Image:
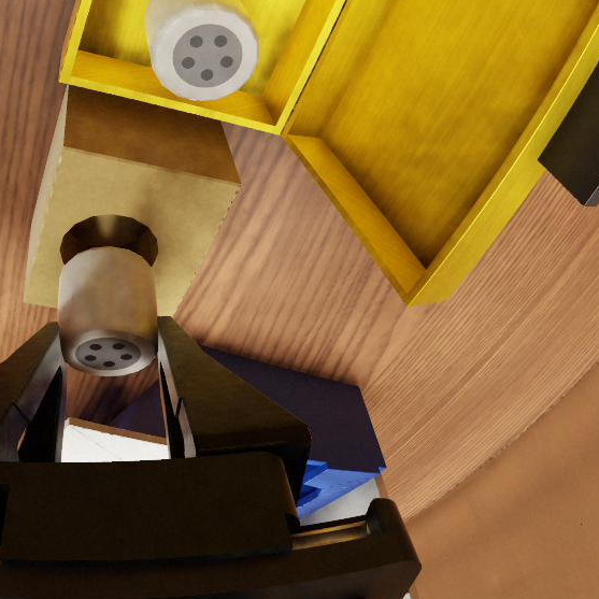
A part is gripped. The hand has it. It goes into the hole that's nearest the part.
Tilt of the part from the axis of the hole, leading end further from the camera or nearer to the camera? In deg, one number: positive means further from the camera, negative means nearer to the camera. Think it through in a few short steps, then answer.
If it were straight, the part would be seen about 47° from end-on
It's seen about 52° from end-on
Its back end leans 52 - 47 = 5° further from the camera, so its leading end points nearer to the camera
Answer: -5
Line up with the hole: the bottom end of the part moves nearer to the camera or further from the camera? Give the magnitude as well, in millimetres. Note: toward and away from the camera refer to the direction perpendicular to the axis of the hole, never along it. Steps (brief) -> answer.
Leading end at (107, 274), hole at (109, 251)
Gap along the axis ≈ 3.1 mm
Pushed straight in, it lands at (107, 267)
Its miss has a component of 15.8 px further from the camera
Scale that way ≈ 2.19 px/mm
Offset = 15.8 / 2.19 = 7.2 mm
Answer: 7.2 mm nearer
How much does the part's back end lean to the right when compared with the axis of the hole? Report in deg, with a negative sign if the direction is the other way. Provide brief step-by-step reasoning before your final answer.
Leading end at (107, 274)
30 mm back along its center line: (108, 354)
If it were straight, that would be at (110, 349)
The difference has a component of 2.7 px to the left
At about 3.49 px/mm, that's 2.7 / 3.49 = 0.8 mm
Its back end leans asin(0.8 / 30) = 2° that way, so its leading end points to the right
Answer: -2
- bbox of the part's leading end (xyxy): [63, 244, 152, 300]
